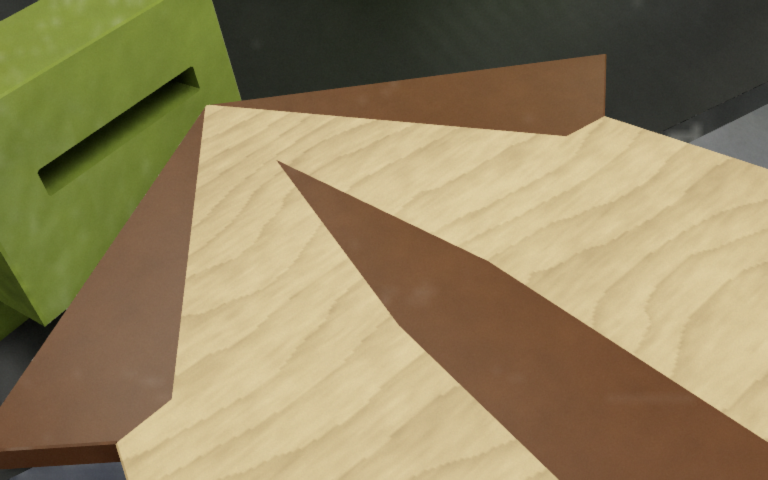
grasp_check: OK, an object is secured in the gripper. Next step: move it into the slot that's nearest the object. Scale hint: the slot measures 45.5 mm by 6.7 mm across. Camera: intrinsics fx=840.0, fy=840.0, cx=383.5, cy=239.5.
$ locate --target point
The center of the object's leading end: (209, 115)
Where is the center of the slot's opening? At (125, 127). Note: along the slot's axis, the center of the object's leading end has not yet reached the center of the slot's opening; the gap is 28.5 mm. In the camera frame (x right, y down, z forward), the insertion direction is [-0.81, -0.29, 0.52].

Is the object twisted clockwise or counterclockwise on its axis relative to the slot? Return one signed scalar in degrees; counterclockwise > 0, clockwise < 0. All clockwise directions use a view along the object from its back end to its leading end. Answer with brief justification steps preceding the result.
Across its leading end, its midline runs from (199, 120) to (219, 109)
Matched to the slot, that would run from (198, 120) to (219, 110)
So it's rolled about 1° counterclockwise
Final answer: 1
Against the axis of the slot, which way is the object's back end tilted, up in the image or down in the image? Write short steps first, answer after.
Leading end at (209, 115)
50 mm back along its center line: (364, 238)
If it were straight, that would be at (415, 178)
The difference has a component of 72.8 px down in the image
At about 6.0 px/mm, that's 72.8 / 6.0 = 12.1 mm
Its back end leans asin(12.1 / 50) = 14° that way, so its leading end points up in the image
Final answer: down
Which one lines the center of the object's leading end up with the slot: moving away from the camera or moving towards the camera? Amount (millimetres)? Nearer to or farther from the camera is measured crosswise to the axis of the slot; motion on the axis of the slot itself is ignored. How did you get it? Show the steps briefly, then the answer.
Leading end at (209, 115), slot at (125, 127)
Gap along the axis ≈ 28.5 mm
Pushed straight in, it lands at (117, 87)
Its miss has a component of 18.9 px towards the camera
Scale that way ≈ 3.69 px/mm
Offset = 18.9 / 3.69 = 5.1 mm
Final answer: away, 5.1 mm
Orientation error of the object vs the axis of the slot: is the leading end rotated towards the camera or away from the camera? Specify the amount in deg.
away, 8°
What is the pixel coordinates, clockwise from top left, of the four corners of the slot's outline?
(36, 171), (192, 65), (200, 90), (49, 196)
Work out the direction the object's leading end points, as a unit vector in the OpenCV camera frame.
[-0.63, -0.49, 0.60]
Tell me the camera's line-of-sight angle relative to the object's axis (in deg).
39°
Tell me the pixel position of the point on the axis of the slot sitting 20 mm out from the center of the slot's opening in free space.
(186, 148)
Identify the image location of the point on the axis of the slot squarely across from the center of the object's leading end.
(214, 158)
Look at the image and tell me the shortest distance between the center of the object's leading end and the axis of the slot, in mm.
9.4 mm
